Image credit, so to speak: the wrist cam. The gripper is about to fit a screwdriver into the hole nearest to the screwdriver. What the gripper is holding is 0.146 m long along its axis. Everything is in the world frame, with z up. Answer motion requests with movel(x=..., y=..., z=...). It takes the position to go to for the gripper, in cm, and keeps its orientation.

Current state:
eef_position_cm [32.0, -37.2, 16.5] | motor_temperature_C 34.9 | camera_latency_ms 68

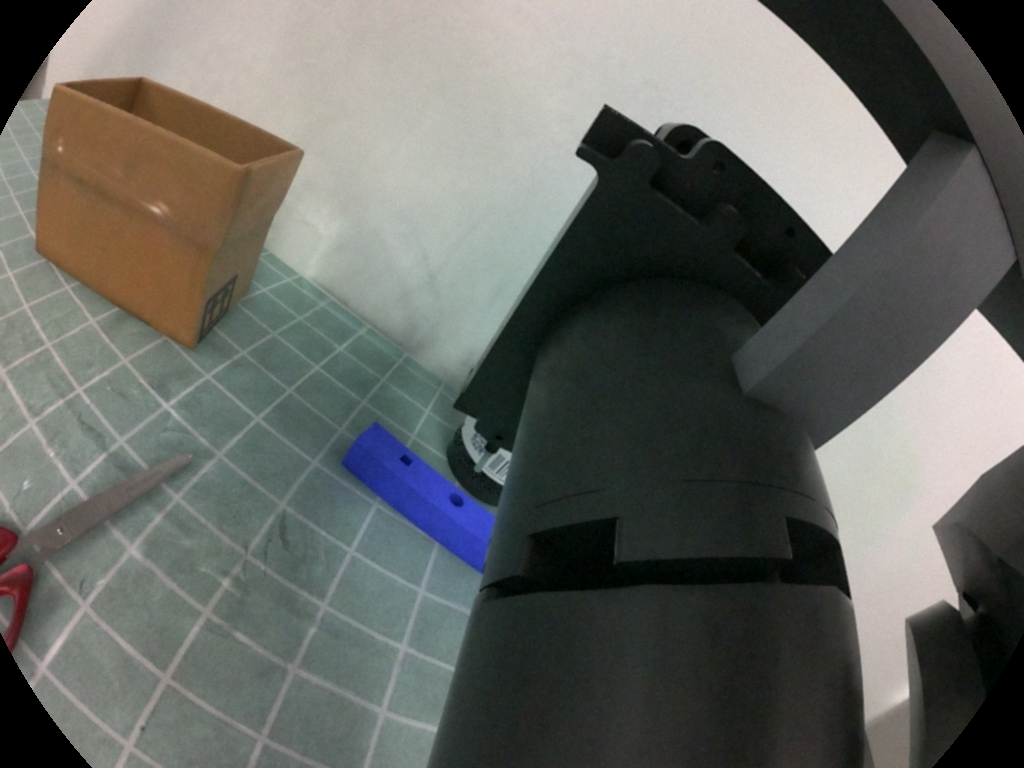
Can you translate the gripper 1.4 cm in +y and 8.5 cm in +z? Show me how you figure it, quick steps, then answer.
Now at [32.0, -37.2, 16.5]
Move by [0.0, 1.4, 8.5]
x: 32.0 + 0.0 = 32.0
y: -37.2 + 1.4 = -35.8
z: 16.5 + 8.5 = 25.0
Answer: movel(x=32.0, y=-35.8, z=25.0)
